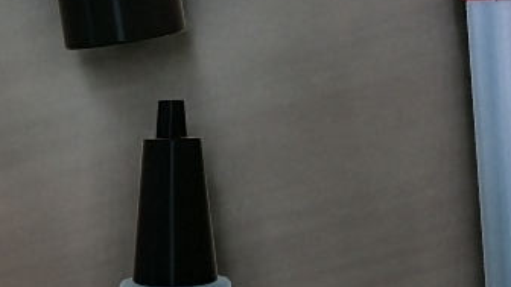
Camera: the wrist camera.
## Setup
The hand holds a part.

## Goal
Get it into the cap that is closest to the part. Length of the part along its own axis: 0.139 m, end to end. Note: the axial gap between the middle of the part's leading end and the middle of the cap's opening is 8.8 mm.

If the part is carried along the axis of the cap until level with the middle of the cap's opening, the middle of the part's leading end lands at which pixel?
(160, 35)

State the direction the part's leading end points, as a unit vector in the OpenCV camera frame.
[-0.02, -0.99, -0.13]

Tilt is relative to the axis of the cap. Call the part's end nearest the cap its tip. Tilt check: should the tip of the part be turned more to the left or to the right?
left

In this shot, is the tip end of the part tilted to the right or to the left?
It's tilted to the right.

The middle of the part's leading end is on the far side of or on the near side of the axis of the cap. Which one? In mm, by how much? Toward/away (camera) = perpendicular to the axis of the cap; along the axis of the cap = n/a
Can't tell exactly from this view: probably between 9 mm to the near side and 6 mm to the far side. I'd look again from closer, or from another side.

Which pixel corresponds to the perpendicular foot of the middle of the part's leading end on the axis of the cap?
(136, 103)

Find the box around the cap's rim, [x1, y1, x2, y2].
[73, 31, 177, 49]

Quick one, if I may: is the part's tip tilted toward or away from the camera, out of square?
Away

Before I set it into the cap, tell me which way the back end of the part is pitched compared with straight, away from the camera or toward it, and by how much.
Toward the camera by 7°

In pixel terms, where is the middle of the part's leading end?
(170, 100)

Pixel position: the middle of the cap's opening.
(125, 39)

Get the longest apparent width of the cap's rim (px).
105 px

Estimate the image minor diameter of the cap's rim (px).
6 px
